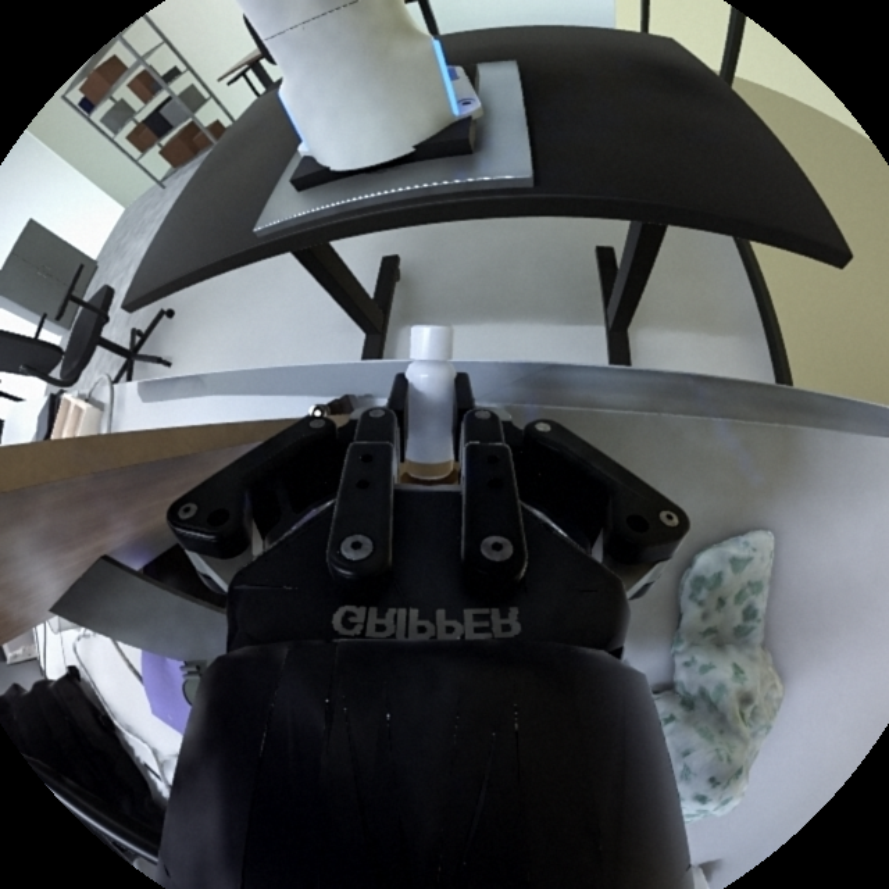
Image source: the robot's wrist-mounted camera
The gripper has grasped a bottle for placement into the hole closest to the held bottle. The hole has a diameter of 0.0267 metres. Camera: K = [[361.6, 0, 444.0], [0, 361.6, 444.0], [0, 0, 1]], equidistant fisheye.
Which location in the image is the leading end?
(428, 471)

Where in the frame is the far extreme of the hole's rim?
(428, 464)

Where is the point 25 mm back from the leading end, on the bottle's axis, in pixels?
(429, 416)

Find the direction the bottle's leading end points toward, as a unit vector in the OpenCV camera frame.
[-0.04, 0.96, 0.29]

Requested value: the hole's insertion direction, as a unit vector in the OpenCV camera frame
[0.07, 0.93, 0.36]

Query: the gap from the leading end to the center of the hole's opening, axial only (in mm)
2.3

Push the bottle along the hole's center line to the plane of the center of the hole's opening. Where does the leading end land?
(428, 476)

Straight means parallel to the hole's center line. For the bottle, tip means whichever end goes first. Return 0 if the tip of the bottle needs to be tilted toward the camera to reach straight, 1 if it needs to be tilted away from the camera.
1

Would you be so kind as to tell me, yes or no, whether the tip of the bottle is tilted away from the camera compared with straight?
No

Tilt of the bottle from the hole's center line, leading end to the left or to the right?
left

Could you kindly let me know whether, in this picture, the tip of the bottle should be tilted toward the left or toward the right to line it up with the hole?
The tip should be tilted toward the right.
